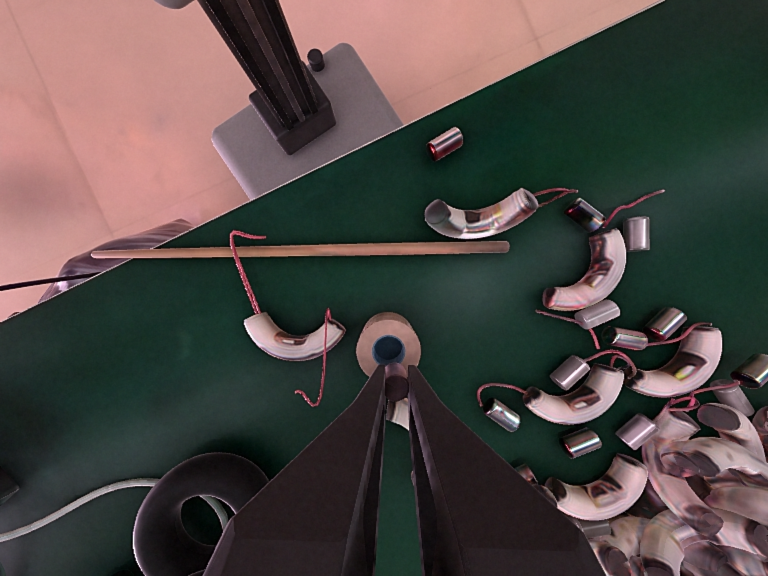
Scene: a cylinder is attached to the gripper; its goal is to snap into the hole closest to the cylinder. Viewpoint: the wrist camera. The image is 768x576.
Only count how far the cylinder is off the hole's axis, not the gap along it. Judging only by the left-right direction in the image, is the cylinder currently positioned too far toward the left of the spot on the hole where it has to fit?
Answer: No
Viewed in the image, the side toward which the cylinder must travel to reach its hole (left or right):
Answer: Left
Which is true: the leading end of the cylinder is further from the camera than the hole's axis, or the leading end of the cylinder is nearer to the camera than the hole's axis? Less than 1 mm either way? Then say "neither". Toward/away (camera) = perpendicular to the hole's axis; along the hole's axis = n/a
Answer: Further
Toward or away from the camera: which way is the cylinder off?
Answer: Away from the camera
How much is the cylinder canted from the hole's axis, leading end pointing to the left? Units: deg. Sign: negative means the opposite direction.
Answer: 0
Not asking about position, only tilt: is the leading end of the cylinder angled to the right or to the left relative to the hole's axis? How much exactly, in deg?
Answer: 0°
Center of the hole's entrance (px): (388, 351)
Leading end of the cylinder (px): (394, 373)
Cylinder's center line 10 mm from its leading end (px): (395, 380)
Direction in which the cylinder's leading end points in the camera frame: [0.01, 0.01, 1.00]
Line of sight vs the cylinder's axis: 18°
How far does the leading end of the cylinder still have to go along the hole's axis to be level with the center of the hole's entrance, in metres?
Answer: Can't tell exactly when looking along the axis: roughly 0.0000 to 0.0100 m. A side view would help.
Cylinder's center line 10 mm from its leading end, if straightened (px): (395, 381)
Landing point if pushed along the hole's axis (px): (394, 370)
